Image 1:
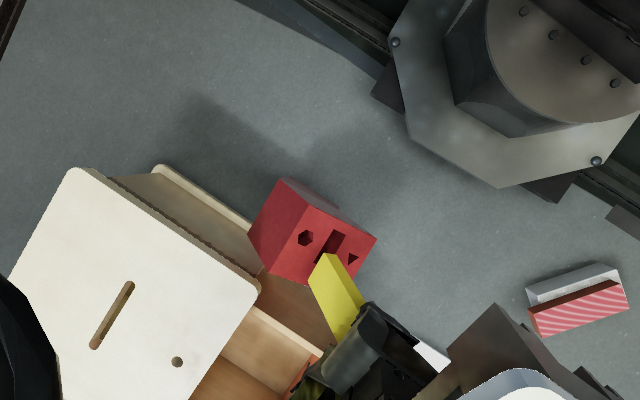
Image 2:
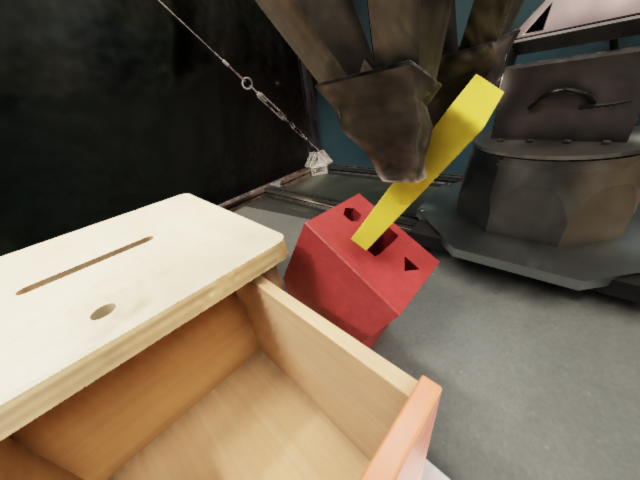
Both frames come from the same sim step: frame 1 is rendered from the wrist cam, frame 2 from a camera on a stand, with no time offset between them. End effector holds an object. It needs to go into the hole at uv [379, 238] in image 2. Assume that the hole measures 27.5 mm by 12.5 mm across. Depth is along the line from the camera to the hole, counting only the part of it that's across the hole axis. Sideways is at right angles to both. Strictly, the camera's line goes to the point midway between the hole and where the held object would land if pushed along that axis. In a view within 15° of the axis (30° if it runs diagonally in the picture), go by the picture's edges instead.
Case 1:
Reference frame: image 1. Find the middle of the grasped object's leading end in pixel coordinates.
(321, 266)
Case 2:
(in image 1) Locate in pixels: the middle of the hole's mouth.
(330, 248)
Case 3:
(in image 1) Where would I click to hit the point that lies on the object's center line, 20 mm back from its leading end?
(333, 289)
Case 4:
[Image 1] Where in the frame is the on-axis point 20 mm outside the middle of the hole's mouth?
(343, 262)
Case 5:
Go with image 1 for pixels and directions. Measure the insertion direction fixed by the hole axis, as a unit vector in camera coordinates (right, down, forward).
[-0.42, -0.33, 0.85]
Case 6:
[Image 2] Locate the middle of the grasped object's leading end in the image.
(369, 230)
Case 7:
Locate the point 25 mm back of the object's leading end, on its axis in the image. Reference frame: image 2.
(391, 203)
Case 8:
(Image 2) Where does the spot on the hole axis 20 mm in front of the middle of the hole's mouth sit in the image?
(398, 215)
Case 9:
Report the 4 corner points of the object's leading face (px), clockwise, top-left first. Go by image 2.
(373, 210), (387, 221), (365, 252), (349, 240)
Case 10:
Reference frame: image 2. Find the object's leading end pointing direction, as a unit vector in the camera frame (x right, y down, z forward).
[-0.22, 0.44, 0.87]
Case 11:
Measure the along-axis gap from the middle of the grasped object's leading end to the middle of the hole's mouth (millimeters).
9.1 mm
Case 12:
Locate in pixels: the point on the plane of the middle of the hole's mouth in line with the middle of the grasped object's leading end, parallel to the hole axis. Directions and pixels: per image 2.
(362, 240)
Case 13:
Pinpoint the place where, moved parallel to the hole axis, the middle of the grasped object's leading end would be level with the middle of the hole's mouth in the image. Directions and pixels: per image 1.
(315, 260)
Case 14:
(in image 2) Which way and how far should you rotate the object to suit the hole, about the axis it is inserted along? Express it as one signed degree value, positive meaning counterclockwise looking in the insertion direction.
-11°
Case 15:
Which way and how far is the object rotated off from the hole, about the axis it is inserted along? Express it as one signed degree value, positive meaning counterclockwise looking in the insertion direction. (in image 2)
+11°
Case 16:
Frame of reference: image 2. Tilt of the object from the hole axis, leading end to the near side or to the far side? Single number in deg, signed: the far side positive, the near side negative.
+13
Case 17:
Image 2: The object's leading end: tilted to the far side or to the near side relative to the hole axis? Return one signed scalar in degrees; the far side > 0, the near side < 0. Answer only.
+13
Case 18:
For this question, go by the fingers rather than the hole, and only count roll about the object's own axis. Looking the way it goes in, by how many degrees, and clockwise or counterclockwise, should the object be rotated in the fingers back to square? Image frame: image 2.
It should be rotated 11° clockwise back to square.
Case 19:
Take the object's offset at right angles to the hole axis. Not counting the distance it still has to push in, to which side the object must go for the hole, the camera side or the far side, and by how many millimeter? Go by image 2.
To the far side, 10.3 mm.
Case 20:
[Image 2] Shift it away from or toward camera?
Away
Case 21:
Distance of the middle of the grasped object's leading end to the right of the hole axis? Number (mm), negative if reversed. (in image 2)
-7.4
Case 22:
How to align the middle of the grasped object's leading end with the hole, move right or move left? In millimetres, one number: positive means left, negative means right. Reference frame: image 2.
-7.4
